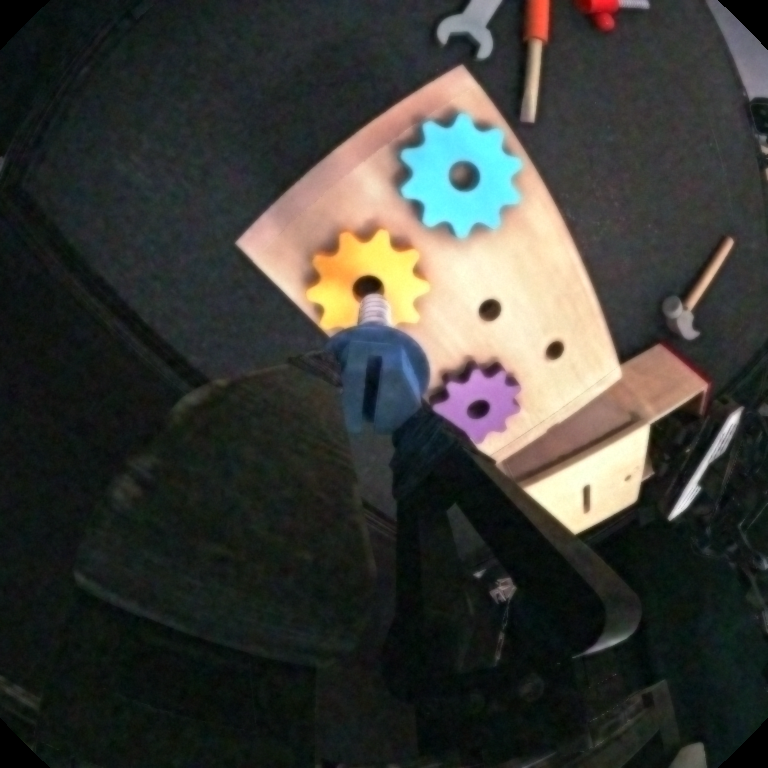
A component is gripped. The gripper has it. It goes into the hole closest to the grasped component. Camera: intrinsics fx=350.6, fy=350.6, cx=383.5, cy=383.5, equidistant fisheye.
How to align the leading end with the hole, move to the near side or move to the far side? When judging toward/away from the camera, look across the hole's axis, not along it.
Near side
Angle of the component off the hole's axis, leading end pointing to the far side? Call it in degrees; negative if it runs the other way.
-4
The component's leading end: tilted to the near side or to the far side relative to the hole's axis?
Near side
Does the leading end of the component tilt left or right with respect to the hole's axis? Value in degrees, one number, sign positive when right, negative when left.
6
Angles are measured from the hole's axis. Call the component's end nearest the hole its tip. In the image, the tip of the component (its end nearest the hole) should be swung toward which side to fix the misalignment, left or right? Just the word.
left
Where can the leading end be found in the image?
(374, 304)
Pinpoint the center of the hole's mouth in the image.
(368, 290)
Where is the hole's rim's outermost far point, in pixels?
(371, 305)
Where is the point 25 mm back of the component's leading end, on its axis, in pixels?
(372, 336)
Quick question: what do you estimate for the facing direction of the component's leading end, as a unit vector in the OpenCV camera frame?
[0.00, -0.62, 0.78]
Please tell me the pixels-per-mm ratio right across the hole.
2.4
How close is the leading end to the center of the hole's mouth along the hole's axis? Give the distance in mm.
8.7 mm
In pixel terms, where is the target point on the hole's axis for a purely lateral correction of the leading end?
(369, 297)
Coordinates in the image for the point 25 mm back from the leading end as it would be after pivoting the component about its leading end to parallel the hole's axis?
(379, 330)
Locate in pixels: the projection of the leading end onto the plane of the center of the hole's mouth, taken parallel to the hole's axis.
(372, 297)
